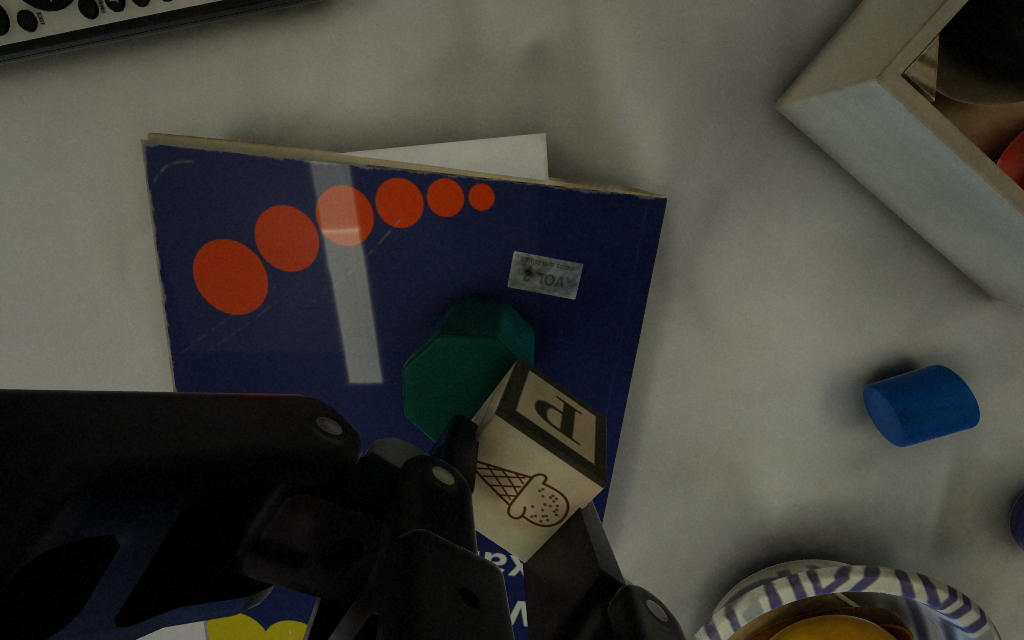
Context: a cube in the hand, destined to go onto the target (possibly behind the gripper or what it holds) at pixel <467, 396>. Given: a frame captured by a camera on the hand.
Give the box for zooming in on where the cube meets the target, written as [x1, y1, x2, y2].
[270, 170, 740, 640]
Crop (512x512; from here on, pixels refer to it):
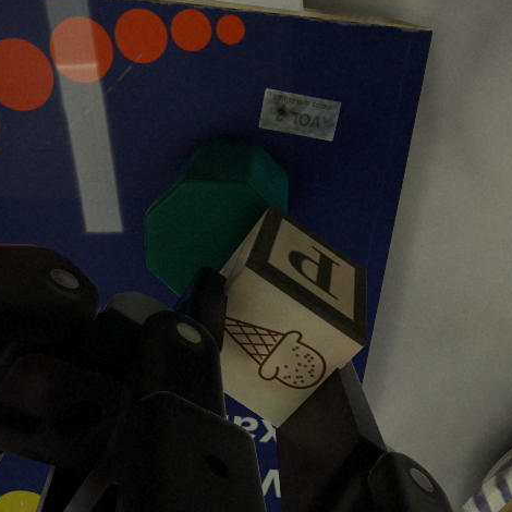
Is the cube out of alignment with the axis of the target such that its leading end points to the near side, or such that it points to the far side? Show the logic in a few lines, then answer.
If it were straight, the cube would be seen about 30° from end-on
It's seen about 32° from end-on
Its rear end leans 32 - 30 = 2° to the far side, so its leading end points to the near side
Final answer: near side
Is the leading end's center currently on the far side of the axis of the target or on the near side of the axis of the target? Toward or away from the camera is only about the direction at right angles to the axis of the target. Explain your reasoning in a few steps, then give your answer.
Leading end at [284, 278], target at [214, 246]
Gap along the axis ≈ 7.8 mm
Pushed straight on, it lands at [285, 263]
Its miss has a component of 3.9 px to the far side
Scale that way ≈ 3.31 px/mm
Offset = 3.9 / 3.31 = 1.2 mm
Final answer: far side
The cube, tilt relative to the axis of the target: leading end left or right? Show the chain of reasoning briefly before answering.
Leading end at [284, 278]
20 mm back along its center line: [272, 326]
If it were straight, that would be at [282, 324]
The difference has a component of 9.7 px left
At about 4.51 px/mm, that's 9.7 / 4.51 = 2.2 mm
Its rear end leans asin(2.2 / 20) = 6° that way, so its leading end points right
Final answer: right
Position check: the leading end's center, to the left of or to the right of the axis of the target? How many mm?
right, 19.7 mm
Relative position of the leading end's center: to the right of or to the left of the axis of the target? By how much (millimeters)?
right, 19.7 mm
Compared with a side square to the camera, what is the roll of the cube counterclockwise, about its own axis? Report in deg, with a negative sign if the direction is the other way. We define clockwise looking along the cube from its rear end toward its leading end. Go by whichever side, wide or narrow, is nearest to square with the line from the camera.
-22
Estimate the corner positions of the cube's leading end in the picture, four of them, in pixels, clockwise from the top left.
[272, 202], [367, 269], [296, 347], [207, 287]
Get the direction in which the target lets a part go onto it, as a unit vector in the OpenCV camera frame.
[0.06, -0.30, 0.95]
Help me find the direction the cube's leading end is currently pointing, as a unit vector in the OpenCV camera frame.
[0.18, -0.33, 0.93]
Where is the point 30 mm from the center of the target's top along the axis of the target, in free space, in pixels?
[193, 309]
